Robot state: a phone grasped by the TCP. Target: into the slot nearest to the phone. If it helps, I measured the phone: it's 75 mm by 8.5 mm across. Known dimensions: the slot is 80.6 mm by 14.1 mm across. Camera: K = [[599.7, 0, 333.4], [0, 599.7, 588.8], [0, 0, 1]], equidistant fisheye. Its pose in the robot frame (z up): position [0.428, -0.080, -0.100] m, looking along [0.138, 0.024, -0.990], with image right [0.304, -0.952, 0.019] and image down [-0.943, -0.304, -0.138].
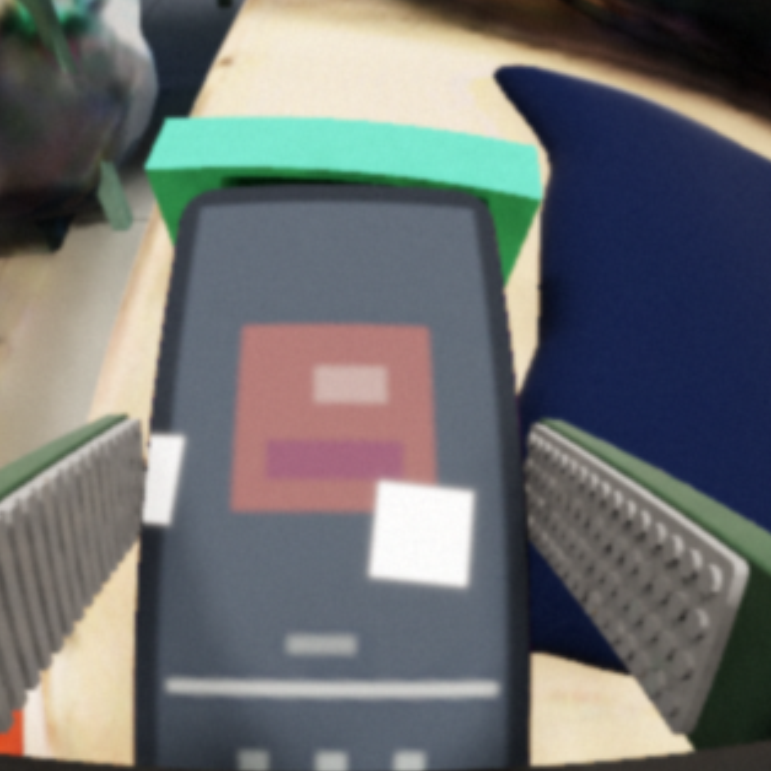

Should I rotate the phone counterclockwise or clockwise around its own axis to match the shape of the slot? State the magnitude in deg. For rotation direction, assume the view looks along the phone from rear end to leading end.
0 degrees
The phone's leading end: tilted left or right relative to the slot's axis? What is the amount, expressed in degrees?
Left, 6 degrees
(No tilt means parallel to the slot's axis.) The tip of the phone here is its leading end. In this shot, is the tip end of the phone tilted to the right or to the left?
It's tilted to the left.
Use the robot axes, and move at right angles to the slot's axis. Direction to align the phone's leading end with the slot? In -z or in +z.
-z
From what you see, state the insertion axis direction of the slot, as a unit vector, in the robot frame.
[0.98, 0.19, 0.00]
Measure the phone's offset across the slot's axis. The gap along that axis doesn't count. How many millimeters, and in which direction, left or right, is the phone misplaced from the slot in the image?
5 mm, left
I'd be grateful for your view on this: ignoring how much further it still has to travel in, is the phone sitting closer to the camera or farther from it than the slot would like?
closer
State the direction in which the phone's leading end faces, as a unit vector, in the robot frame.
[0.96, 0.30, 0.01]
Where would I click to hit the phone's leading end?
[337, 192]
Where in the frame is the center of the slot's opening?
[353, 197]
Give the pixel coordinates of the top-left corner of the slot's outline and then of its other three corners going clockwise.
[218, 176], [491, 199], [482, 229], [225, 206]
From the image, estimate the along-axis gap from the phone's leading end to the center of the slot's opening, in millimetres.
24 mm
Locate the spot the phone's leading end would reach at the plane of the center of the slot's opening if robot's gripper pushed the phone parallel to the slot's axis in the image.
[347, 134]
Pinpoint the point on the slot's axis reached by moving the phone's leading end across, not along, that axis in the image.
[344, 254]
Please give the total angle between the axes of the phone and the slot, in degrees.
6 degrees
